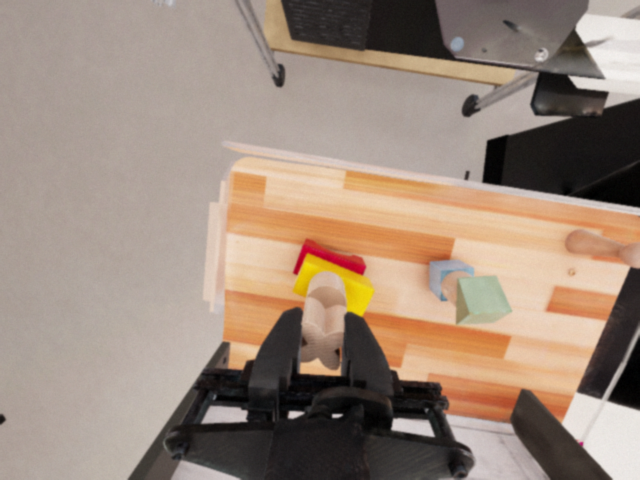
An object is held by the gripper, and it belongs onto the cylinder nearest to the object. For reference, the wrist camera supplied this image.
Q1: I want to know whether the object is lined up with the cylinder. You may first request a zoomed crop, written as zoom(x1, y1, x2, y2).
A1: zoom(280, 250, 390, 360)
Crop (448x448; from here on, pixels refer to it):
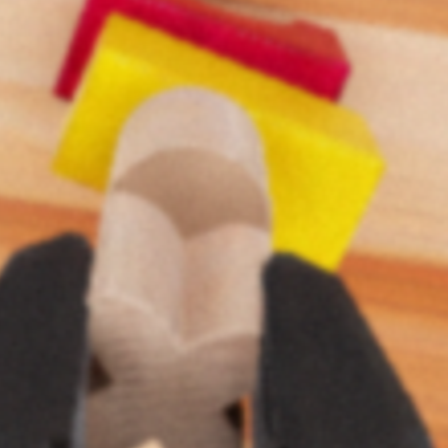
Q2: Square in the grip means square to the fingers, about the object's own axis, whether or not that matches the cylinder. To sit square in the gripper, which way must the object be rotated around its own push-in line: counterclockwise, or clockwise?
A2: It must be rotated counterclockwise, by 10 degrees.
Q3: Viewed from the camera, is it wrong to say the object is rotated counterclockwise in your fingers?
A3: Yes
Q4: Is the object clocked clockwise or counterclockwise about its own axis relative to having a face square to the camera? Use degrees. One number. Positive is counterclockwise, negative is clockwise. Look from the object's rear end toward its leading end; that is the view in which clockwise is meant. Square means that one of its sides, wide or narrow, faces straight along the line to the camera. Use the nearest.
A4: -11
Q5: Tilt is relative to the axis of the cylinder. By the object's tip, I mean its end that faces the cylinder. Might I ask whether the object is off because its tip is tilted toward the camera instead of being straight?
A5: Yes
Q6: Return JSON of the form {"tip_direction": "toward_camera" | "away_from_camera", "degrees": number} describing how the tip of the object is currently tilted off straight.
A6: {"tip_direction": "toward_camera", "degrees": 5}
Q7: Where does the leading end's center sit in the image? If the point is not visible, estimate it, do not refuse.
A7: (171,282)
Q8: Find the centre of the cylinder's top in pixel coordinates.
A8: (187,224)
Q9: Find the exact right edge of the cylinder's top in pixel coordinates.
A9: (274,229)
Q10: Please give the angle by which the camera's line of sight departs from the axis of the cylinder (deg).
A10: 26
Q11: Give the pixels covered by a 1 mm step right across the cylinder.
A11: 6.0
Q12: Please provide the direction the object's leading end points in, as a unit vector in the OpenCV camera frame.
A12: [0.03, -0.29, 0.96]
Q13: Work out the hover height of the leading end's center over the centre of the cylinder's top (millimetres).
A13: 19.8
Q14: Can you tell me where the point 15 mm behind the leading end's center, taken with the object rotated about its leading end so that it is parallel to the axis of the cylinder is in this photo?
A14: (168,338)
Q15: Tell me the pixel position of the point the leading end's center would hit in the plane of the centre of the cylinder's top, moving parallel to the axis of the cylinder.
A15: (175,222)
